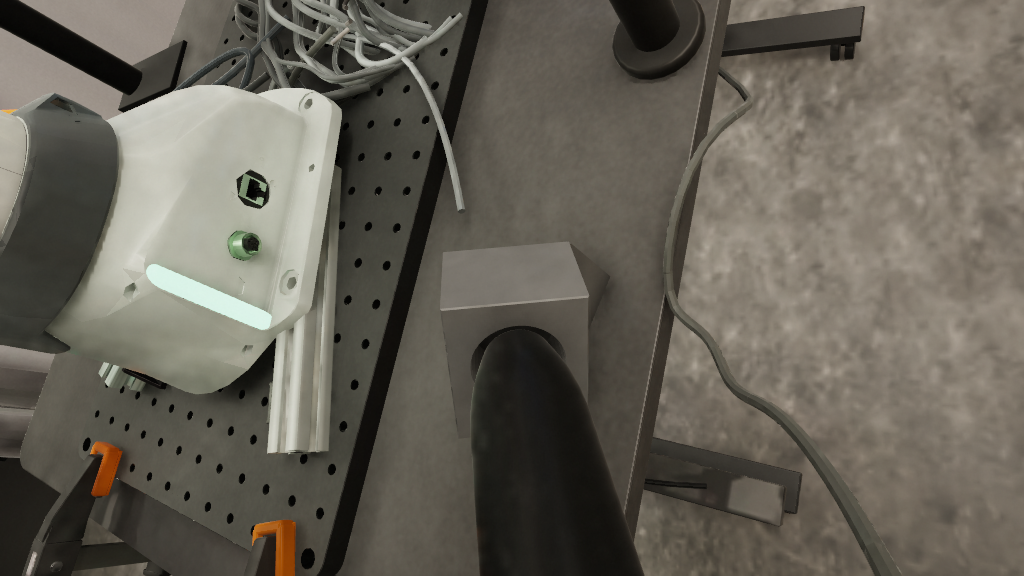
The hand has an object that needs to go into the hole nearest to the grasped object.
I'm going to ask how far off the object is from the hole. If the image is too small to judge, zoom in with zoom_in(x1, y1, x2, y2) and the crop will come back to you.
zoom_in(280, 56, 800, 576)
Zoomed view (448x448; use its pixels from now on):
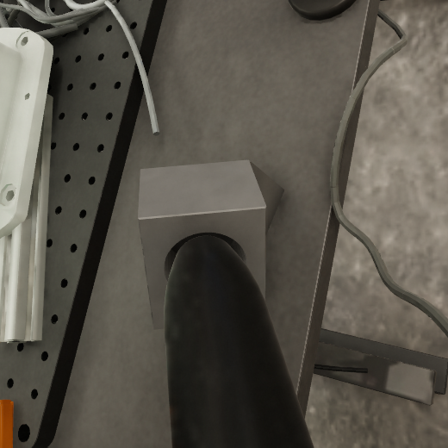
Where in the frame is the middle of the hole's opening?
(205, 267)
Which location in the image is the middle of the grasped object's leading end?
(204, 257)
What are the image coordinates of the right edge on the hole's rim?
(247, 261)
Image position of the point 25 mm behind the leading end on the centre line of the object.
(211, 296)
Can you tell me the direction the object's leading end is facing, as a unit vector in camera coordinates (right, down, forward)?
[-0.11, -0.52, 0.85]
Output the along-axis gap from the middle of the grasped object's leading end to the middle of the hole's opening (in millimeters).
12
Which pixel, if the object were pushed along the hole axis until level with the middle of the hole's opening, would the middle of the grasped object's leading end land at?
(201, 241)
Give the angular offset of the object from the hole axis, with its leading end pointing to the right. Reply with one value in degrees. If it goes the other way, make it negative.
-1
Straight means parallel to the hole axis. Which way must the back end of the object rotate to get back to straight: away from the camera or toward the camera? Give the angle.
Toward the camera, 2°
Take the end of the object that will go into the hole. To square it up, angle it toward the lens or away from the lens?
Away from the lens
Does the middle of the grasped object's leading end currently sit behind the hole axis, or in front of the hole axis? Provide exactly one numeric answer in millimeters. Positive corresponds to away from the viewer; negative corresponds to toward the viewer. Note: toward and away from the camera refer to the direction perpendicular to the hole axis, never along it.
-15
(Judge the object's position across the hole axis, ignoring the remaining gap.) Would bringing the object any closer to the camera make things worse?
Yes
